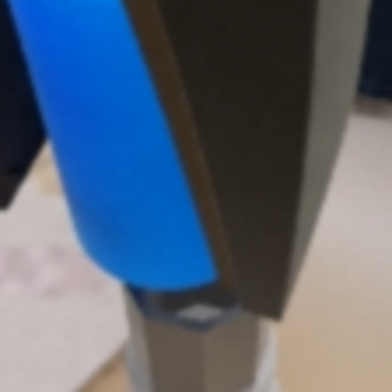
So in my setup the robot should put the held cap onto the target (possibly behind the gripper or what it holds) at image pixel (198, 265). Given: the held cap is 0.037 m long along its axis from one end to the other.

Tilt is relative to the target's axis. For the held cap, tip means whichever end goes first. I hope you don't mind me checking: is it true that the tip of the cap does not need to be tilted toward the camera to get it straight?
No
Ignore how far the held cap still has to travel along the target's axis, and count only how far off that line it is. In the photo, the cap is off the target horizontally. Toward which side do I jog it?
The right side
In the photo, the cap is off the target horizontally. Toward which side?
The left side
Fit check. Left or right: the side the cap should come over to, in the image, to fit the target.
Right
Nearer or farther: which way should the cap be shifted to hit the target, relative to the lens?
Nearer
